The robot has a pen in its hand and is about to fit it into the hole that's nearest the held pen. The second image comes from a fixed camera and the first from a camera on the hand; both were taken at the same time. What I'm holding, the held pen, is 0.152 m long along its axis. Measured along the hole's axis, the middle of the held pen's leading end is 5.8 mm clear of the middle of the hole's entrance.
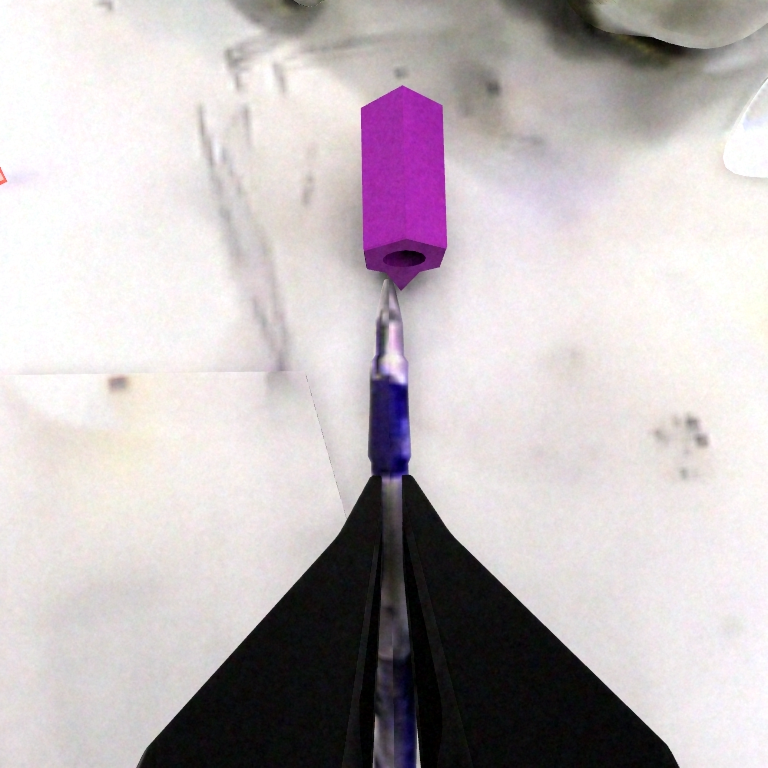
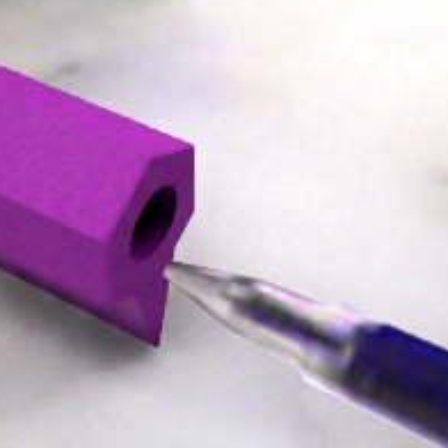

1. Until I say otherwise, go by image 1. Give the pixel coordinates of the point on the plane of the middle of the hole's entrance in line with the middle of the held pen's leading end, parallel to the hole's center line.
(388, 262)

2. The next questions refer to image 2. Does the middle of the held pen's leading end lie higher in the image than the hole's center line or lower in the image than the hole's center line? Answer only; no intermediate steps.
lower

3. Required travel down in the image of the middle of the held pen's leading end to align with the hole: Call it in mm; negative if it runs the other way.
-5.1

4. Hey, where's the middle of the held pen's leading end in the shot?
(168, 269)

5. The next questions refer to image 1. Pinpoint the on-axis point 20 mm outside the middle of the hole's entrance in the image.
(405, 322)

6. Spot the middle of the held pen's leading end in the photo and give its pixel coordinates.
(388, 280)

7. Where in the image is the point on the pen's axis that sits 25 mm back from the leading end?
(389, 358)

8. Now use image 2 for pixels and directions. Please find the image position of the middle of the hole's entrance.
(154, 225)

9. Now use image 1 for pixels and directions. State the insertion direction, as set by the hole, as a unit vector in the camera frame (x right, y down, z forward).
[-0.02, -1.00, 0.06]

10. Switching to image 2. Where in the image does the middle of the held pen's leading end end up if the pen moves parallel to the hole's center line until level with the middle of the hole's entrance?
(136, 254)

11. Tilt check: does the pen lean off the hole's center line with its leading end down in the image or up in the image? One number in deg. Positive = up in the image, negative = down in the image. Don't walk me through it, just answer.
-0.3

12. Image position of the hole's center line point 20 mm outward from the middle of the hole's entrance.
(267, 276)

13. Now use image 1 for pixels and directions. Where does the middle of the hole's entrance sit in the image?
(404, 259)

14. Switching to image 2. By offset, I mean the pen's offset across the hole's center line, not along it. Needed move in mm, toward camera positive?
-1.6 mm

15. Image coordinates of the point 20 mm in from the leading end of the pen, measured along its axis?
(285, 323)

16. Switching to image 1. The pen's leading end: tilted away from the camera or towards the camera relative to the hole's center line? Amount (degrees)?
1.3° away
